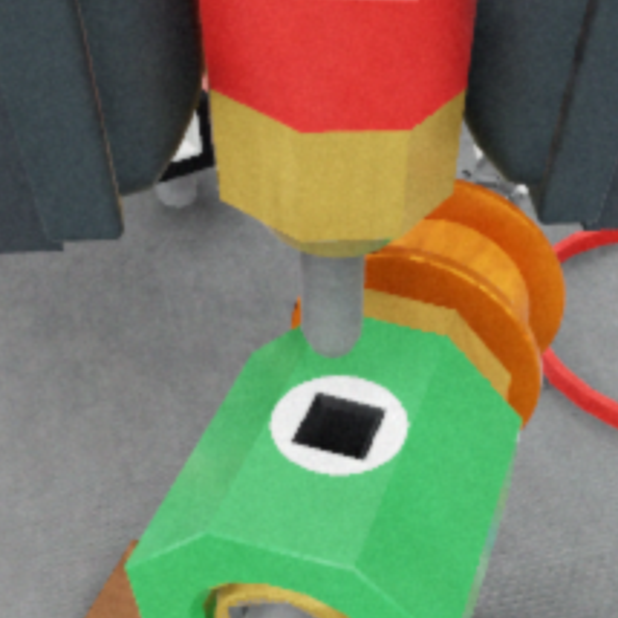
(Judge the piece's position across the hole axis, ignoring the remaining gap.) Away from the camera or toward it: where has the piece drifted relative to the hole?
Toward it

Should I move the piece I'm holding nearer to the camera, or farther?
I should move it farther.

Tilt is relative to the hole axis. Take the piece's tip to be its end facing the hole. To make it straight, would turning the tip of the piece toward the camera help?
Yes

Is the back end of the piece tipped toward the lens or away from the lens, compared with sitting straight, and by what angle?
Toward the lens, 1.5°

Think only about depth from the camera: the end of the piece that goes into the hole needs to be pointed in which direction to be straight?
Toward the camera
